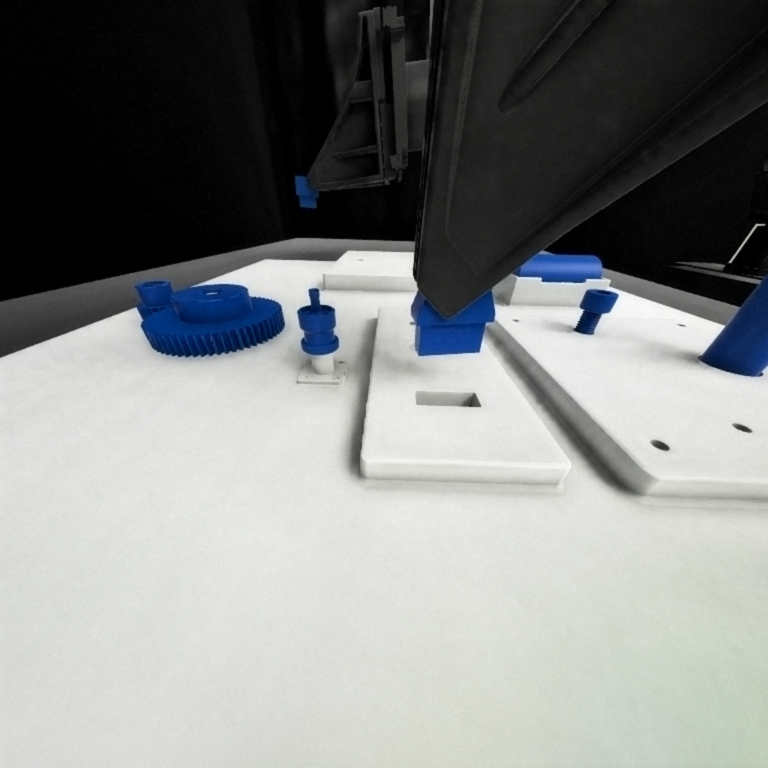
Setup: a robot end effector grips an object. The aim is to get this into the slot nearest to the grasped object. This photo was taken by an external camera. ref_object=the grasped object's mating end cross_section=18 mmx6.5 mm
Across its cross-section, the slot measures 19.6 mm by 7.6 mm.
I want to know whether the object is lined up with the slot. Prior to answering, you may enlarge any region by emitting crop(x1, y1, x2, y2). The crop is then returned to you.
crop(370, 310, 510, 450)
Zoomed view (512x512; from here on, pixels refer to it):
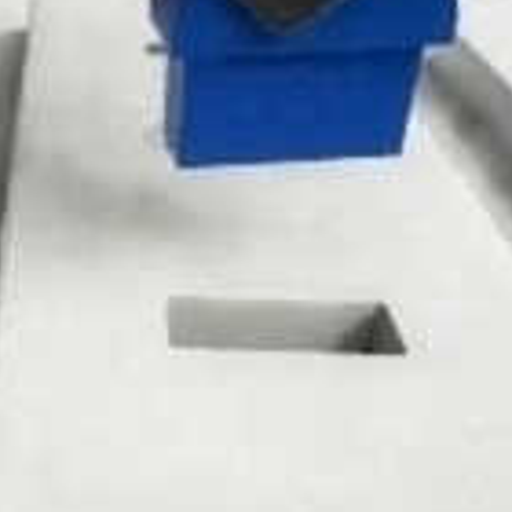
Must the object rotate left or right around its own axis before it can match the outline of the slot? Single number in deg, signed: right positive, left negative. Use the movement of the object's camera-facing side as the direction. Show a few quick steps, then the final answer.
Across its leading end, its midline runs from x=170, y=150 to x=385, y=137
Matched to the slot, that would run from x=168, y=144 to x=390, y=143
So it's rolled about 7° right
Answer: -7
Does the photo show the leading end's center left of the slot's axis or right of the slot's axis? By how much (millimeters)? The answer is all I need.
2.8 mm left
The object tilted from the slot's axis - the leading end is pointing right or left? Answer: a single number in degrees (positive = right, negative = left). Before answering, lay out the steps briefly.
Leading end at x=278, y=144
10 mm back along its center line: x=294, y=24
If it were straight, that would be at x=299, y=24
The difference has a component of 5.3 px left
At about 13.51 px/mm, that's 5.3 / 13.51 = 0.4 mm
Its top leans asin(0.4 / 10) = 2° that way, so its leading end points right
Answer: +2
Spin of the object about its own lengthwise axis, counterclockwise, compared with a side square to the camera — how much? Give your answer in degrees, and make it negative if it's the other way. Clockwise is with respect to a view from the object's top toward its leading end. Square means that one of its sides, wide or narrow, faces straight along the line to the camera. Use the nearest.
+20
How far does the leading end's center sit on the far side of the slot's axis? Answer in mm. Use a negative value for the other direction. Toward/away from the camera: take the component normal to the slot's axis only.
+5.2
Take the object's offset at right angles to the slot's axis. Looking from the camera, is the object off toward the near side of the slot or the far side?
Far side
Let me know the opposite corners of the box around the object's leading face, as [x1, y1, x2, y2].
[162, 121, 401, 168]
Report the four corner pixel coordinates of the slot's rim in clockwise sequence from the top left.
x=161, y=293, x=383, y=300, x=409, y=354, x=169, y=346
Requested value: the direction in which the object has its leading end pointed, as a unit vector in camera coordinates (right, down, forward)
[0.02, 0.83, 0.56]
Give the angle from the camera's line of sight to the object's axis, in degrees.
64
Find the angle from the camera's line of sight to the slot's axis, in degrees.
55
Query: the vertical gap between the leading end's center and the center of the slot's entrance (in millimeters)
13.8
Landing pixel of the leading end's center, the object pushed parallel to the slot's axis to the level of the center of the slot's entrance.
x=254, y=283
